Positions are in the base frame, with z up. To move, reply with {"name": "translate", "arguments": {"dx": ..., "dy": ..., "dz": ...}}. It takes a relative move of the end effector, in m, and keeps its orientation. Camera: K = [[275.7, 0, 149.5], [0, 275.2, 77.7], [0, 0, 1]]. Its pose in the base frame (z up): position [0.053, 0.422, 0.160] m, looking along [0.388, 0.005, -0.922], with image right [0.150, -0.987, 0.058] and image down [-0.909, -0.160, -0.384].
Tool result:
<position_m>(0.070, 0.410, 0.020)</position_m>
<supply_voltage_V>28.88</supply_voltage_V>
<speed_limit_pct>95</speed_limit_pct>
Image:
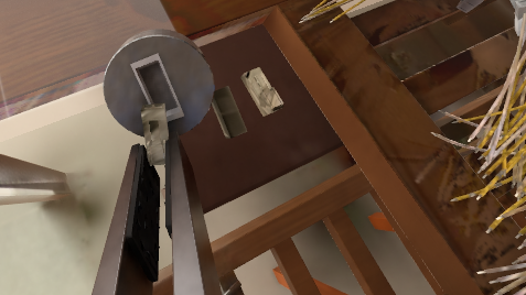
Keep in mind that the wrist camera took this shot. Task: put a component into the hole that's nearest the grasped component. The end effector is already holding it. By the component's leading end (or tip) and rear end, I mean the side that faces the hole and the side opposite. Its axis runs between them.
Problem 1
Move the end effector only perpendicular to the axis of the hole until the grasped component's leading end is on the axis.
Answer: {"name": "translate", "arguments": {"dx": 0.014, "dy": 0.003, "dz": 0.012}}
